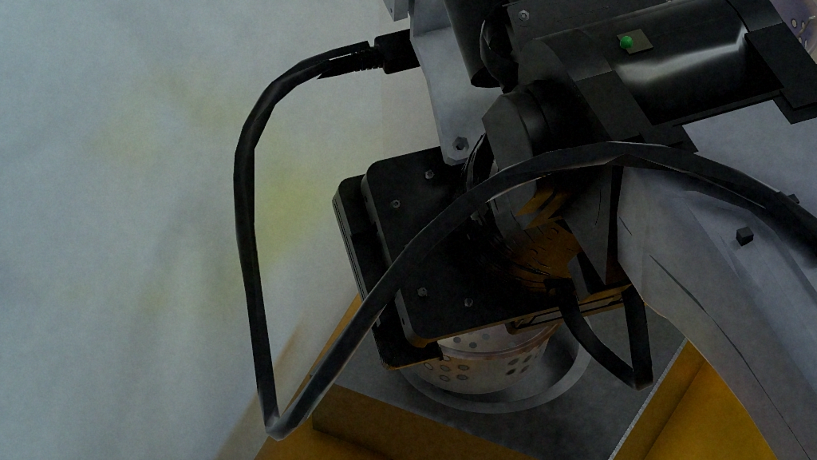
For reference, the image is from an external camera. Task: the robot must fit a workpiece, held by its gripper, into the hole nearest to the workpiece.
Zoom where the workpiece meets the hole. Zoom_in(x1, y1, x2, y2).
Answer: zoom_in(320, 110, 670, 460)
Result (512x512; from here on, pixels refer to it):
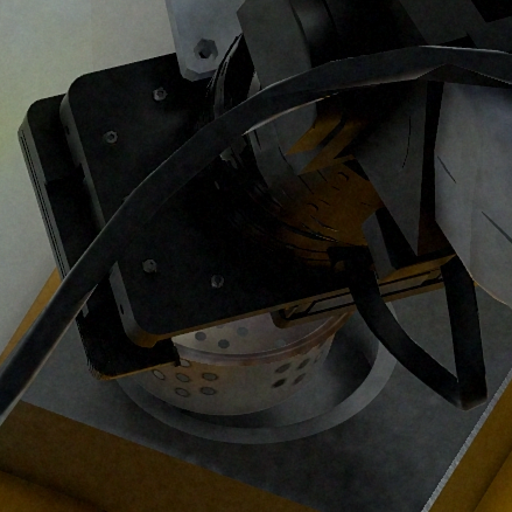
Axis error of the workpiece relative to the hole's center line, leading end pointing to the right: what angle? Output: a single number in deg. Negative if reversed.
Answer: -4
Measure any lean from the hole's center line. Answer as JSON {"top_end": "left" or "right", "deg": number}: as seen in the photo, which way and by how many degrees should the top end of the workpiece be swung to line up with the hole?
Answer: {"top_end": "left", "deg": 4}
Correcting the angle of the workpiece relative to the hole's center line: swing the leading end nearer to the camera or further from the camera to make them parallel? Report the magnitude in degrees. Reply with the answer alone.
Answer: 10° nearer
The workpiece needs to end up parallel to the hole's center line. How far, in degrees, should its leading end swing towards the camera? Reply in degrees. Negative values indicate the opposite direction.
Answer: 10
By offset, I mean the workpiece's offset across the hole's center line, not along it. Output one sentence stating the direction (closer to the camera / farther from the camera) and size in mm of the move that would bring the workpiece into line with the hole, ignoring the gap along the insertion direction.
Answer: Move it 1 mm farther from the camera.
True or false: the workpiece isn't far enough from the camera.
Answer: True
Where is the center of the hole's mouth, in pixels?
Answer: (251, 335)
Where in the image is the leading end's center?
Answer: (219, 324)
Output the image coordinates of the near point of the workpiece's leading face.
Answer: (217, 418)
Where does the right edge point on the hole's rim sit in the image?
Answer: (379, 335)
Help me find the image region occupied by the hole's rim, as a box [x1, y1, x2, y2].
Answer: [124, 246, 379, 428]
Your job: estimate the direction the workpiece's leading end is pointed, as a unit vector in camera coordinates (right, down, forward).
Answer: [-0.05, 0.60, 0.80]
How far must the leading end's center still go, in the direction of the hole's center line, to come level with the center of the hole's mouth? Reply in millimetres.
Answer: 5 mm
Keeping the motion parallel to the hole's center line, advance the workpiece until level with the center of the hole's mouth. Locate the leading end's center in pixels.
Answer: (219, 338)
